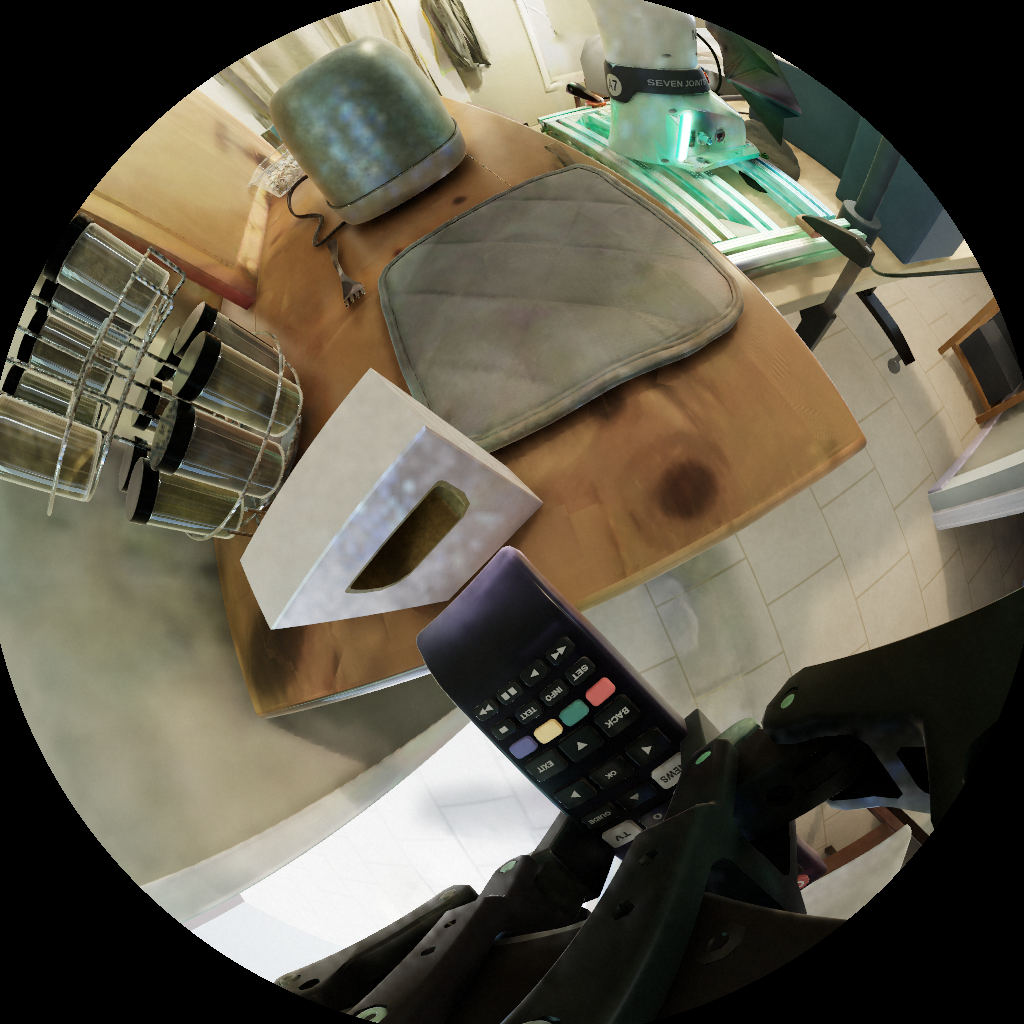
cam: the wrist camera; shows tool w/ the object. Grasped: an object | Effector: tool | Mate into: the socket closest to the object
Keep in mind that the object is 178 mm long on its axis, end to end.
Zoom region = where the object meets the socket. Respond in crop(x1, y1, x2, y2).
crop(240, 370, 740, 870)
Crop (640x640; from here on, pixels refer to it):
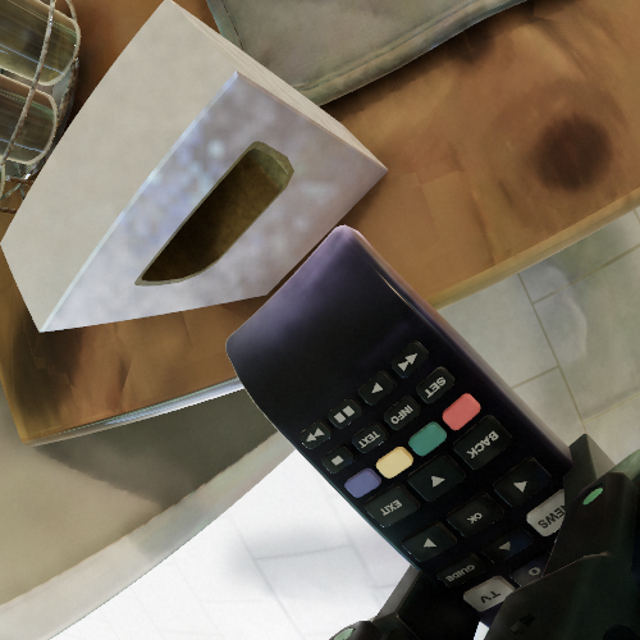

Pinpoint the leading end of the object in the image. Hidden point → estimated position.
(287, 282)

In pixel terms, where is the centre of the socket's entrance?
(221, 223)

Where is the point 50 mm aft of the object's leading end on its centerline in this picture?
(427, 438)

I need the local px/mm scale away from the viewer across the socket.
1.6

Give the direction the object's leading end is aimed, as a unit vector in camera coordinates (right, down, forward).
[-0.66, -0.69, 0.30]

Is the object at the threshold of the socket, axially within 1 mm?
No

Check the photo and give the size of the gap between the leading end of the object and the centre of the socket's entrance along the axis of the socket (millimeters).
22.1 mm

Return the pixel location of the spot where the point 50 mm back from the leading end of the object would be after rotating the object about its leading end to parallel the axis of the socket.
(428, 438)

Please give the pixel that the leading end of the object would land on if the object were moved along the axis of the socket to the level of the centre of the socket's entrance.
(233, 217)

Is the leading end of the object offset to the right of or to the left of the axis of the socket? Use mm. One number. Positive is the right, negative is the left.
3.4

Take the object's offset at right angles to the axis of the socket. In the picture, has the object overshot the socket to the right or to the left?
It has overshot to the right.

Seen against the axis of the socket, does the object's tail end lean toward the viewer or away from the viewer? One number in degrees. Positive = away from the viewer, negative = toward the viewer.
0

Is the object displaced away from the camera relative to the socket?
Yes

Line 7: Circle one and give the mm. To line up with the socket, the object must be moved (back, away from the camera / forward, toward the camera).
Forward, toward the camera, 2.1 mm
